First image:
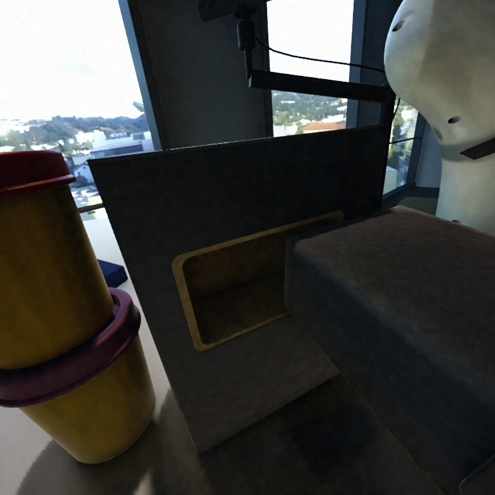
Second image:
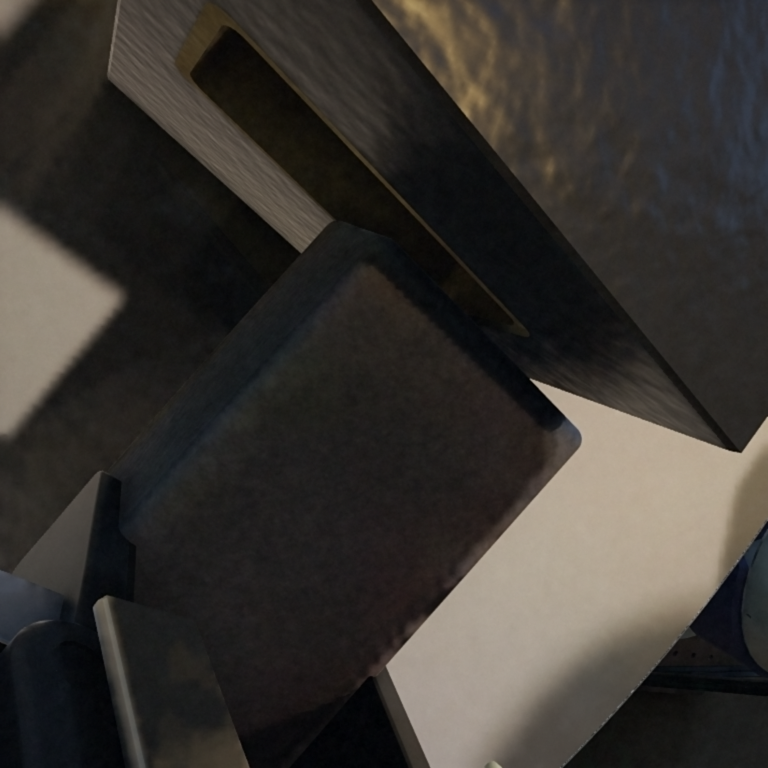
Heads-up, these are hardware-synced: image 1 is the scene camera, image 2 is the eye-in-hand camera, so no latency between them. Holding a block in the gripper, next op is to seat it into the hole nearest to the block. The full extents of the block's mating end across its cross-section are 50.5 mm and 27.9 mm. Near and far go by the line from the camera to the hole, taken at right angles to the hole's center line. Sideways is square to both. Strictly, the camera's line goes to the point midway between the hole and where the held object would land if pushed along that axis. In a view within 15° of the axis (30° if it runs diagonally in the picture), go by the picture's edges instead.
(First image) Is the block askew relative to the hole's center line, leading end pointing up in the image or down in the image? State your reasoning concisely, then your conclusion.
Leading end at (341, 252)
30 mm back along its center line: (426, 306)
If it were straight, that would be at (431, 295)
The difference has a component of 11.5 px down in the image
At about 3.99 px/mm, that's 11.5 / 3.99 = 2.9 mm
Its tail end leans asin(2.9 / 30) = 6° that way, so its leading end points up in the image
Final answer: up

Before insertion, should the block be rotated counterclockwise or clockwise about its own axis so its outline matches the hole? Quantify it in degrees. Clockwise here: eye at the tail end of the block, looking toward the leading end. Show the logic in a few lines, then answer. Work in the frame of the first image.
Across its leading end, its midline runs from (336, 282) to (347, 218)
Matched to the hole, that would run from (336, 282) to (347, 218)
So it's rolled about 0°
Final answer: 0 degrees

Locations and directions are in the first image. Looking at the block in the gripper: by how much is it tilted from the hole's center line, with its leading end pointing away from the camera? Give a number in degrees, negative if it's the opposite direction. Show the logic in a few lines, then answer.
Leading end at (341, 252)
30 mm back along its center line: (426, 306)
If it were straight, that would be at (431, 295)
The difference has a component of 3.6 px away from the camera
At about 1.71 px/mm, that's 3.6 / 1.71 = 2.1 mm
Its tail end leans asin(2.1 / 30) = 4° that way, so its leading end points toward the camera
Final answer: -4

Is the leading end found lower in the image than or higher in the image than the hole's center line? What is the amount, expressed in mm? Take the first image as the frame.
19.9 mm higher

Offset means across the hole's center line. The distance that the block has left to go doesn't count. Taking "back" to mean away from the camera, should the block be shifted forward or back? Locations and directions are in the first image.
forward

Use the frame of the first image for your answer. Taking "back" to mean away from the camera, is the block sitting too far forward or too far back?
too far back
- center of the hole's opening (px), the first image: (273, 278)
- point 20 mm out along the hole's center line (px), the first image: (312, 313)
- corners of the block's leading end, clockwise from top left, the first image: (283, 236), (399, 203), (381, 264), (281, 304)
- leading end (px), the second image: (463, 325)
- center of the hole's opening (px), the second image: (350, 199)
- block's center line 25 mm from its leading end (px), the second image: (362, 438)
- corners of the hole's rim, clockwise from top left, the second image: (226, 18), (520, 327), (421, 302), (186, 75)
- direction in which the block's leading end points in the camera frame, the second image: [0.66, -0.75, -0.02]
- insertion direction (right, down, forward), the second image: [0.61, -0.79, 0.08]
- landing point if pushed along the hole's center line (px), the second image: (471, 315)
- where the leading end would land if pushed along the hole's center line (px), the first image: (336, 250)

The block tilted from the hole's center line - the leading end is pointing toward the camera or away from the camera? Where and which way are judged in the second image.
toward

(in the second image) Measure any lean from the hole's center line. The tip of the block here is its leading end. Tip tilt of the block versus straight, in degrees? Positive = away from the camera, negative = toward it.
-6°
